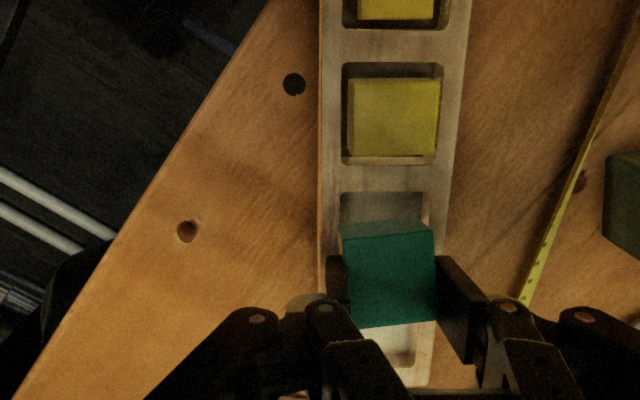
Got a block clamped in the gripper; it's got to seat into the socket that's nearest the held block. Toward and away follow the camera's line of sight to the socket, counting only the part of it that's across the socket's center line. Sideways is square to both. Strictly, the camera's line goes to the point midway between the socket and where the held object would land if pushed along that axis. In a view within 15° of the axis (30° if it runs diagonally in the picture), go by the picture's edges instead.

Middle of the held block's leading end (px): x=379, y=260
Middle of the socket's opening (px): x=383, y=235
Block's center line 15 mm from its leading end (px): x=387, y=273
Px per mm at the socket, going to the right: 2.4
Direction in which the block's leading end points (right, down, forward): [-0.04, -0.17, 0.98]
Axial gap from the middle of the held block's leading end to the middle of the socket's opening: 0.0112 m
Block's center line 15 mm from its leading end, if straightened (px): x=386, y=280
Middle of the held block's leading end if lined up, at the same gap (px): x=388, y=247
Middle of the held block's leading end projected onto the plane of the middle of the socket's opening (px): x=375, y=248

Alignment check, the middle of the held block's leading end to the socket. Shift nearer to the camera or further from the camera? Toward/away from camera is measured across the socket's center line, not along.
Nearer

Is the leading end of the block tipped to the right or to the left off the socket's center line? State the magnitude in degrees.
4.1° left

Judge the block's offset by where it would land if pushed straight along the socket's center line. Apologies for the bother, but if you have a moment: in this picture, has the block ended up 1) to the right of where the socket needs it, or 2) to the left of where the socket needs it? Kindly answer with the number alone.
2

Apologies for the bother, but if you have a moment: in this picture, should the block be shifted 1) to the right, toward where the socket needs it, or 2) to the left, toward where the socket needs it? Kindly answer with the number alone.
1

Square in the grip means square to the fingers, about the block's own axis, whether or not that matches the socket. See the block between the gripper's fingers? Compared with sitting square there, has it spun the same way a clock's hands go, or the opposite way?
It has spun the opposite way to a clock's hands, by 6.7°.

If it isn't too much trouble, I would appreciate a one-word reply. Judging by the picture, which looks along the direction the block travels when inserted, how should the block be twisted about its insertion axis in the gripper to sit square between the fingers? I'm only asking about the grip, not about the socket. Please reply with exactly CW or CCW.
CW

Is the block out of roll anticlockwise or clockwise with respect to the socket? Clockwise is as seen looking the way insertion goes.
Anticlockwise

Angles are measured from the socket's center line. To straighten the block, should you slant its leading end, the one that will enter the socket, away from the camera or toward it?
toward
